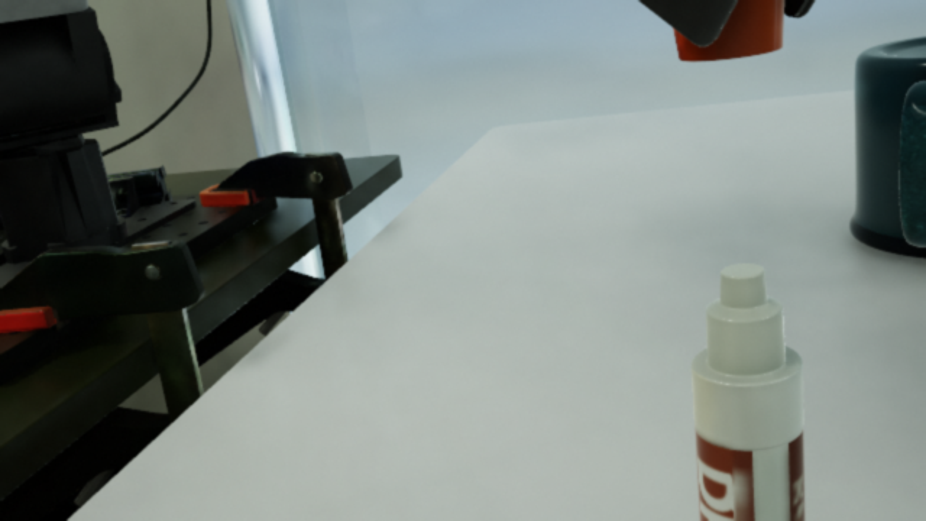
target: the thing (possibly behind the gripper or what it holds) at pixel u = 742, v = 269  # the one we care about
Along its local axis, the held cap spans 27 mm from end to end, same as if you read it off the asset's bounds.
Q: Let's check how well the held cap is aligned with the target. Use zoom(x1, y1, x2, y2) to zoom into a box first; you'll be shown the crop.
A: zoom(540, 0, 920, 380)
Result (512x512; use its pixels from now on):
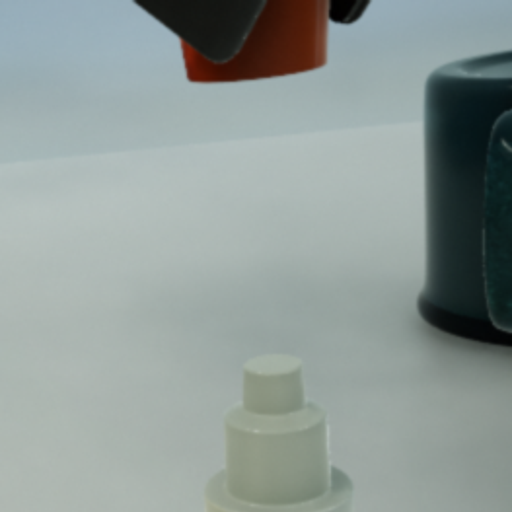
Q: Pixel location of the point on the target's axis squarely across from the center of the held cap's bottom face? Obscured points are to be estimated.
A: (255, 78)
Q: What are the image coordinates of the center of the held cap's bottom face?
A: (256, 72)
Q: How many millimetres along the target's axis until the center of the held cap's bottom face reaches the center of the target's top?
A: 32 mm
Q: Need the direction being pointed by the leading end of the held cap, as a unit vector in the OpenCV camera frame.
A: [0.14, 0.95, 0.27]
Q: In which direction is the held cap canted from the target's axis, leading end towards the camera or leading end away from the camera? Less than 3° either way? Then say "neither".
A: neither
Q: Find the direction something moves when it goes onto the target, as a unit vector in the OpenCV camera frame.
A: [0.14, 0.95, 0.29]
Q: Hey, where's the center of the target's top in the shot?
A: (272, 362)
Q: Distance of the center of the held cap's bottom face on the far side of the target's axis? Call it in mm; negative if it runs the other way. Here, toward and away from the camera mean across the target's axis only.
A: 5
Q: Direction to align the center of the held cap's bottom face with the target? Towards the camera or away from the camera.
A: Towards
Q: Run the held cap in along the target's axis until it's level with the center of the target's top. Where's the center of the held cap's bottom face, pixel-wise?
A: (272, 349)
